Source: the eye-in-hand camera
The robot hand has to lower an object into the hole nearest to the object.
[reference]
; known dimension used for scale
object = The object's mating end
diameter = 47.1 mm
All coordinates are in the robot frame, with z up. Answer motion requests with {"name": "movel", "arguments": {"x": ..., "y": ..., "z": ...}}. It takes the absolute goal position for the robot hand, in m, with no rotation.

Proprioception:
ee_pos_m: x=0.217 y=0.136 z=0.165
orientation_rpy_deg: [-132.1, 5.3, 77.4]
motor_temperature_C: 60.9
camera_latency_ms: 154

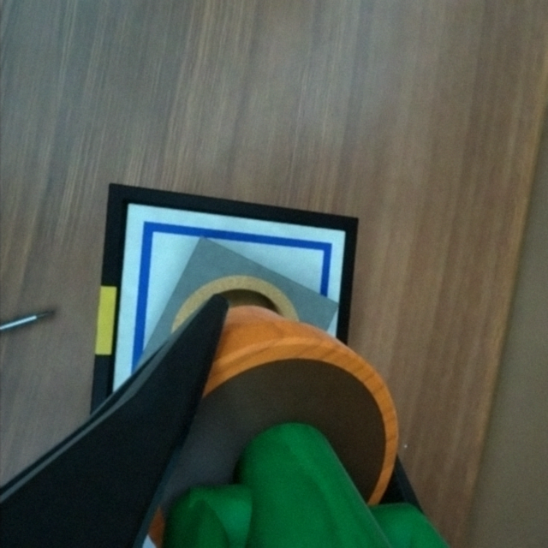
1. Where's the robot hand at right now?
x=0.217 y=0.136 z=0.165
